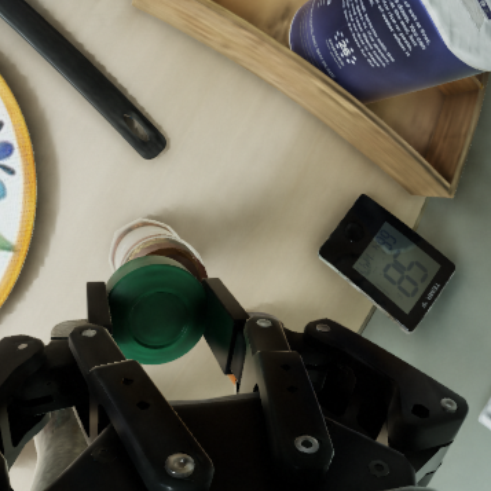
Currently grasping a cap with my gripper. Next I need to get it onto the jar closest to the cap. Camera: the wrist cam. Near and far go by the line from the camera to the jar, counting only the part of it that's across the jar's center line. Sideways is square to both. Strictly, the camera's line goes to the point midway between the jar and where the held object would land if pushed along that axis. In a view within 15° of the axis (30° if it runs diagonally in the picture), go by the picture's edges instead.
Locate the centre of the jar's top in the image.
[168, 289]
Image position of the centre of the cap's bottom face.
[150, 302]
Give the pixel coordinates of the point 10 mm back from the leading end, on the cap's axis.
[154, 311]
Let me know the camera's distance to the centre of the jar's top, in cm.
18.2 cm
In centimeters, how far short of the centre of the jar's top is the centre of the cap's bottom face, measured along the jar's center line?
0.40 cm
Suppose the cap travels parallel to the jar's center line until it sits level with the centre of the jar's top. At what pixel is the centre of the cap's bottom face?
[149, 300]
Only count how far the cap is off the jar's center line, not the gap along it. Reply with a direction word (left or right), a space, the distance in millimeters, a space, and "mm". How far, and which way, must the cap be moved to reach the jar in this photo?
right 9.2 mm
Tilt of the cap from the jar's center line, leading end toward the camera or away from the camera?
Toward
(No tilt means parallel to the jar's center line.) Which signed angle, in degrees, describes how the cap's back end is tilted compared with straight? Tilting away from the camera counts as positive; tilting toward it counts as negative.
+6°
